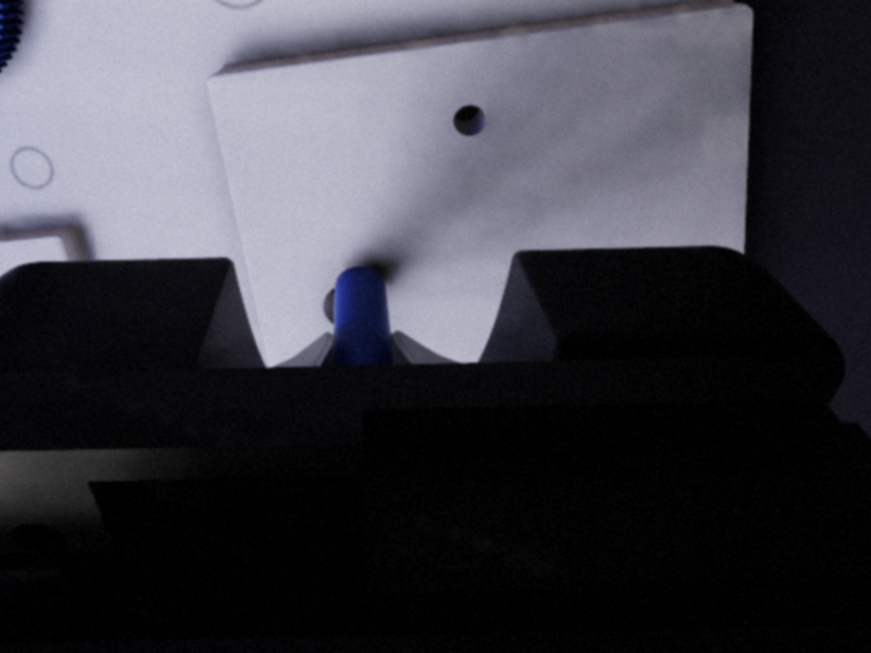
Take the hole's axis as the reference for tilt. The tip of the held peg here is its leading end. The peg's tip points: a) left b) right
a
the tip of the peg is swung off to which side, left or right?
left
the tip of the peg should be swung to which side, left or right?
right
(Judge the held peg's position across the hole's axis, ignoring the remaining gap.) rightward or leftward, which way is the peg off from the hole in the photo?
rightward
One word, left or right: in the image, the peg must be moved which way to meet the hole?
left
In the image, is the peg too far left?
No
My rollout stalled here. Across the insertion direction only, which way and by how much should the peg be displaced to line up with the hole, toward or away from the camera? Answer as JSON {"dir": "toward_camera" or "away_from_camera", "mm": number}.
{"dir": "away_from_camera", "mm": 11.1}
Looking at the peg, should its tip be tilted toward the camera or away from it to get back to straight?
away
